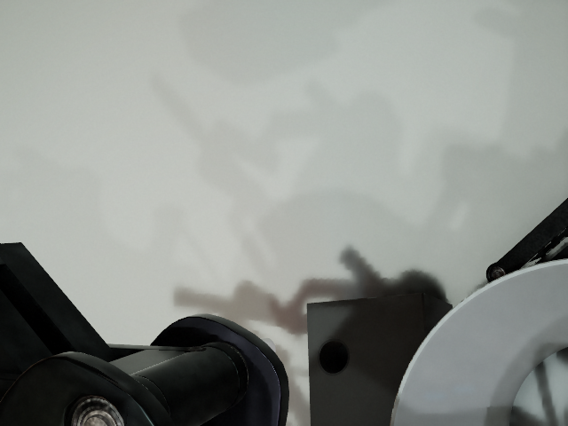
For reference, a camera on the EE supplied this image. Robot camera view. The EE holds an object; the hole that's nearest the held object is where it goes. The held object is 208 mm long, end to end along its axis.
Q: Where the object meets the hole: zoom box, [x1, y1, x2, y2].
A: [240, 270, 390, 420]
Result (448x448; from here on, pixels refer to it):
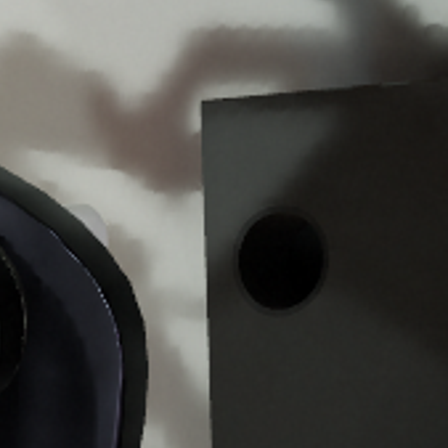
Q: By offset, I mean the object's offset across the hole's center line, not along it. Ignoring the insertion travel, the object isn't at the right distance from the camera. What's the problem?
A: It's too far from the camera.
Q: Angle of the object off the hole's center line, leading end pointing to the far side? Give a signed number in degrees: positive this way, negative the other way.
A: -7
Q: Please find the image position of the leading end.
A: (78, 241)
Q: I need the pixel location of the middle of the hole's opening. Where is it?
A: (280, 260)
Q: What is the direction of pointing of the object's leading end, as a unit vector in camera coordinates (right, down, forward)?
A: [0.59, 0.09, 0.80]
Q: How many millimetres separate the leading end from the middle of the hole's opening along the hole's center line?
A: 29.1 mm
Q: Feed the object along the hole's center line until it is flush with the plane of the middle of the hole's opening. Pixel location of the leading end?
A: (204, 253)
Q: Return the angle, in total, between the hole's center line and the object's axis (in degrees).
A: 11°
